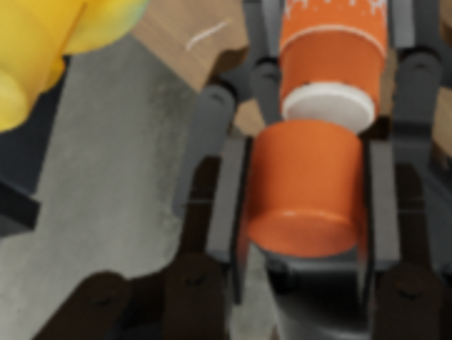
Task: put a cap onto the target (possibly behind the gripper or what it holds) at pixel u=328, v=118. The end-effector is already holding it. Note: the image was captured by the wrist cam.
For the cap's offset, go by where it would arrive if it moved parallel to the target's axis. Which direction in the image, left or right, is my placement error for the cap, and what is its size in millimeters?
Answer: Left, 5 mm

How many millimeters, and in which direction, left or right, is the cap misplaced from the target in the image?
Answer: 5 mm, left

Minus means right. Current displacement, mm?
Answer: 5 mm

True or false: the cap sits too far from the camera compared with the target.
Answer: True

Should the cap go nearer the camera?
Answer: Yes

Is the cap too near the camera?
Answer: No
